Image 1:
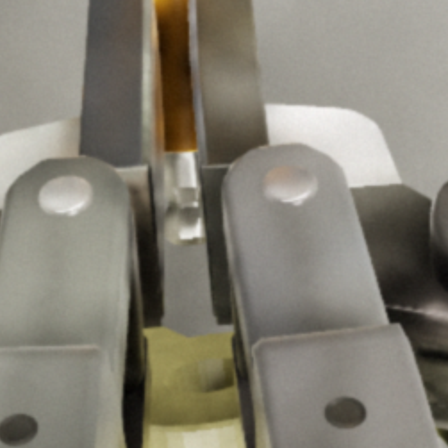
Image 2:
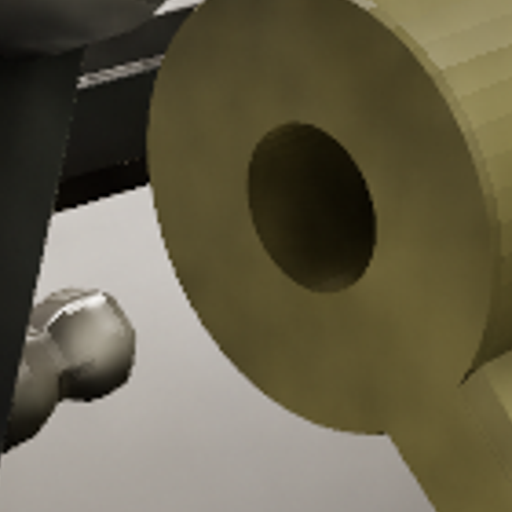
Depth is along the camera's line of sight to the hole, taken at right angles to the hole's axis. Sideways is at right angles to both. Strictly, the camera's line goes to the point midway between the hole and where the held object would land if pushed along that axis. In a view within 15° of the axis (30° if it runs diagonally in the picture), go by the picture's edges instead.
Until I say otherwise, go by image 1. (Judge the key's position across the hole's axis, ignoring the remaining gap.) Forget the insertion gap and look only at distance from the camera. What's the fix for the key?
Move it toward the camera.

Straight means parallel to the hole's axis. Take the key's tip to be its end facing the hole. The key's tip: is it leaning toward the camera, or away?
toward

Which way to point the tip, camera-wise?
Away from the camera.

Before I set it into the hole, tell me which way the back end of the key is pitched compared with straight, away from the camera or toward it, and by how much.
Away from the camera by 5.5°

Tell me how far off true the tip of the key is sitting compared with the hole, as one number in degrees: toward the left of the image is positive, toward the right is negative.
4.7°

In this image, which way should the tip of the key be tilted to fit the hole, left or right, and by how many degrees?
Right, 4.7 degrees

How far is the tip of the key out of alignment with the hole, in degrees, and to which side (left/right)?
4.7 degrees, left
